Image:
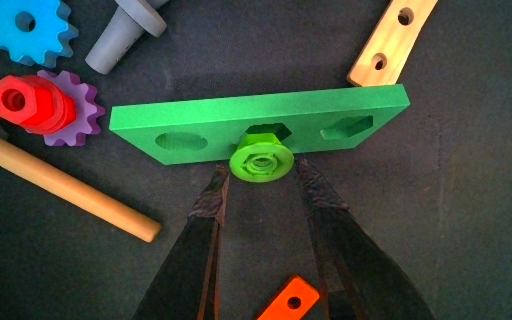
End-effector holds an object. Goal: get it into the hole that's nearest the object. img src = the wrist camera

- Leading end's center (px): (259, 148)
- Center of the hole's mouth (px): (265, 135)
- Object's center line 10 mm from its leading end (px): (261, 162)
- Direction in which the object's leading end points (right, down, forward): [-0.07, -0.78, 0.62]
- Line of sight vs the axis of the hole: 65 degrees
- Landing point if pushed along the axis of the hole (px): (258, 136)
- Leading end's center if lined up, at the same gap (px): (266, 147)

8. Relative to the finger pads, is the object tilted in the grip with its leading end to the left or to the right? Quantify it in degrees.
0 degrees

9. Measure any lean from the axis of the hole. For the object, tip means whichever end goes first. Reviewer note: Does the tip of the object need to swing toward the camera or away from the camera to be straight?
The tip needs to swing 20° toward the camera.

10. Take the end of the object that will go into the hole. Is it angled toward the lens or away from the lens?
Away from the lens
